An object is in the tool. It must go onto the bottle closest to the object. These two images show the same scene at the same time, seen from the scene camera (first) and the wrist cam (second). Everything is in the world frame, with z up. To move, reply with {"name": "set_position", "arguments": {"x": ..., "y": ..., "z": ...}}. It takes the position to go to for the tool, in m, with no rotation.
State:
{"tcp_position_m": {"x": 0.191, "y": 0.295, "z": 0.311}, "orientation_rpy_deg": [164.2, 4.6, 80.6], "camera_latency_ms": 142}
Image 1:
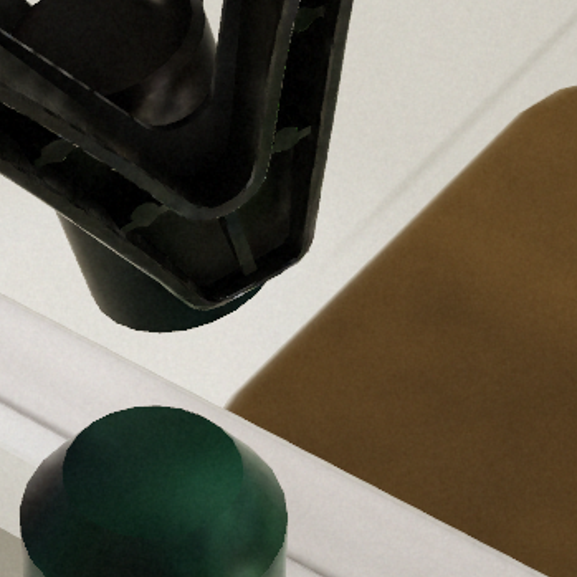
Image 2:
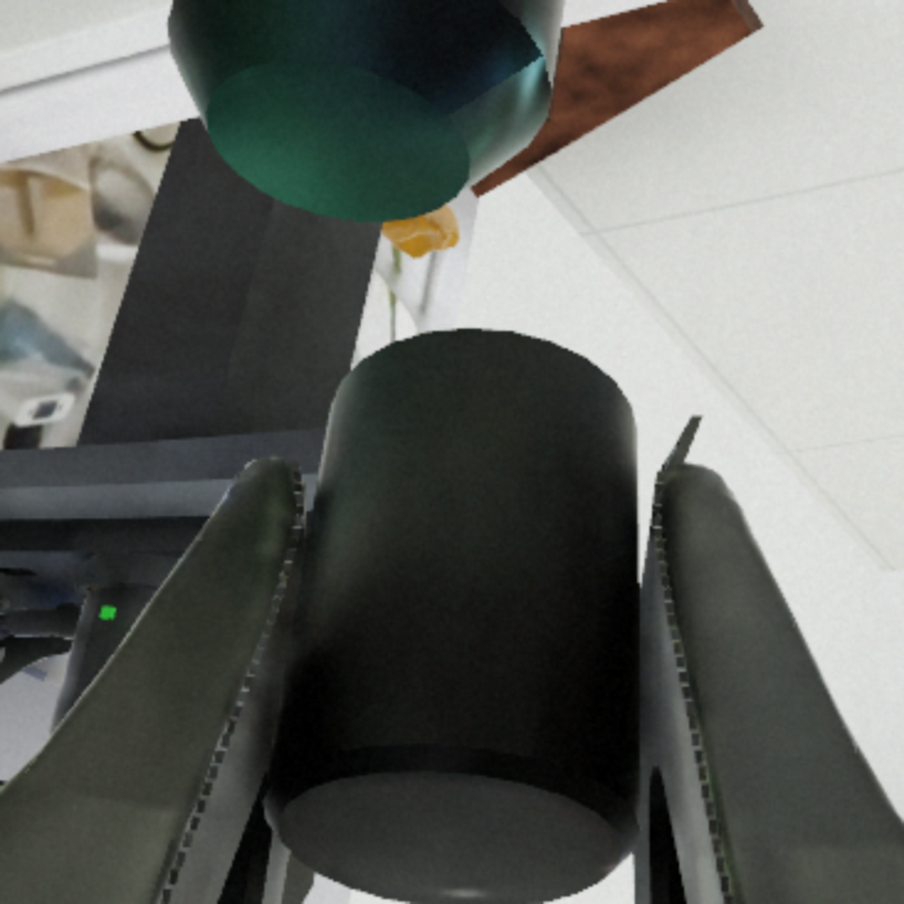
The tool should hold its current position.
{"name": "set_position", "arguments": {"x": 0.191, "y": 0.295, "z": 0.311}}
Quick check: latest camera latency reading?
142 ms
